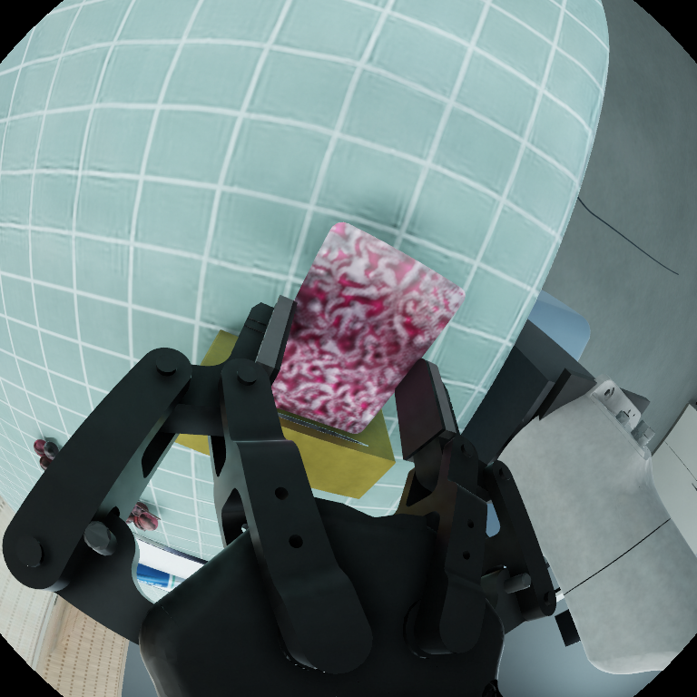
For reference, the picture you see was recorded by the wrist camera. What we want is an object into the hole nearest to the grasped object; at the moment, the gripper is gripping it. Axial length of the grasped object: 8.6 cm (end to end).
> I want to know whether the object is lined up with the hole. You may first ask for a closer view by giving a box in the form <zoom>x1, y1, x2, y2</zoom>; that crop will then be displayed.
<zoom>180, 230, 470, 520</zoom>
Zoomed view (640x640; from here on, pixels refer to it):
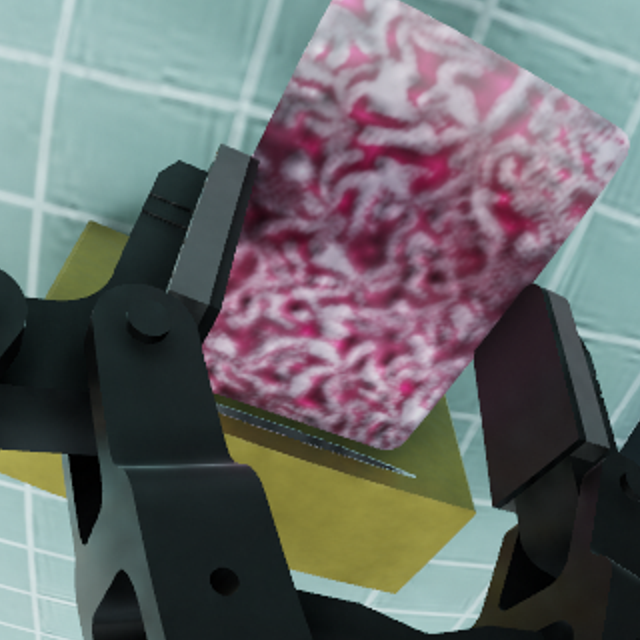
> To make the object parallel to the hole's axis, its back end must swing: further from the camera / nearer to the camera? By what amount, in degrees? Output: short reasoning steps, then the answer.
If it were straight, the object would be seen about 51° from end-on
It's seen about 47° from end-on
Its back end leans 51 - 47 = 4° nearer to the camera, so its leading end points further from the camera
So: Further, 4°
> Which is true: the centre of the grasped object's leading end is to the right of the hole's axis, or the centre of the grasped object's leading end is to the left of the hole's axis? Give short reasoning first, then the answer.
Leading end at (278, 415), hole at (287, 431)
Gap along the axis ≈ 2.2 mm
Pushed straight in, it lands at (274, 422)
Its miss has a component of 15.9 px to the left
Scale that way ≈ 4.65 px/mm
Offset = 15.9 / 4.65 = 3.4 mm
So: Left
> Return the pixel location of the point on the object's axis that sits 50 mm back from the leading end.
(393, 236)
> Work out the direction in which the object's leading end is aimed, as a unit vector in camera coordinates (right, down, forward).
[-0.47, 0.75, 0.47]
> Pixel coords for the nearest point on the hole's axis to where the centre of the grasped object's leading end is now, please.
(291, 425)
